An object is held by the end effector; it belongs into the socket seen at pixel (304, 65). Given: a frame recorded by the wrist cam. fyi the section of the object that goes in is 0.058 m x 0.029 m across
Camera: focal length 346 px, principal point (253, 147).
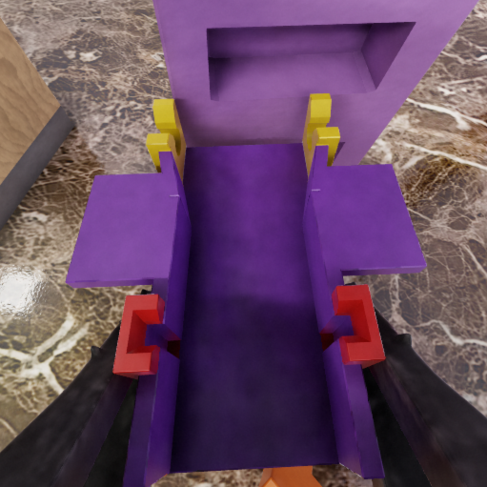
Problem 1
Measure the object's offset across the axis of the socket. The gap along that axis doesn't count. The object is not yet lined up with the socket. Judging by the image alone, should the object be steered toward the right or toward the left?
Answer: Toward the right
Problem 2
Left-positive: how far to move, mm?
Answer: -24.3 mm
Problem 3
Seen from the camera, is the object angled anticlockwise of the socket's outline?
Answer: Yes
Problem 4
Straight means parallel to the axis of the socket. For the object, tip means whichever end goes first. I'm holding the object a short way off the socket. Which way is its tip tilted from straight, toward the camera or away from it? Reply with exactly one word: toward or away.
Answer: away
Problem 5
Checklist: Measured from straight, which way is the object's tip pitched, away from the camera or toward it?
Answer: The tip is pitched 8.8° away from the camera.
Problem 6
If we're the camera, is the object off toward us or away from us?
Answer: away from us
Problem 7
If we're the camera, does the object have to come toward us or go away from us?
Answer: toward us
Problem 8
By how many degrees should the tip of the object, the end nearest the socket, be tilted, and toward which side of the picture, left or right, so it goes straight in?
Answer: 3.5° to the left
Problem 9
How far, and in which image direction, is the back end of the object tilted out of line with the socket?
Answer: 3.5° to the left
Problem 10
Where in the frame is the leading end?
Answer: (243, 124)
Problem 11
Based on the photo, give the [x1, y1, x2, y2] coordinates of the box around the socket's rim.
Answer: [206, 21, 416, 102]
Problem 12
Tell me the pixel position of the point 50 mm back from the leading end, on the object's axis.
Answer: (247, 261)
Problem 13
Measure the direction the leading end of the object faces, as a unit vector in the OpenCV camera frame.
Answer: [-0.04, -0.79, 0.61]
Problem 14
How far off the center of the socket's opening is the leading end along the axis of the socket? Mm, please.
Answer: 7.9 mm
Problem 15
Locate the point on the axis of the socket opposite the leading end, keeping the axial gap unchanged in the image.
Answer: (308, 84)
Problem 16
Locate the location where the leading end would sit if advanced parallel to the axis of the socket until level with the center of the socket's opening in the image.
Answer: (241, 107)
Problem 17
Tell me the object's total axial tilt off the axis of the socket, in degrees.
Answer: 9.5 degrees
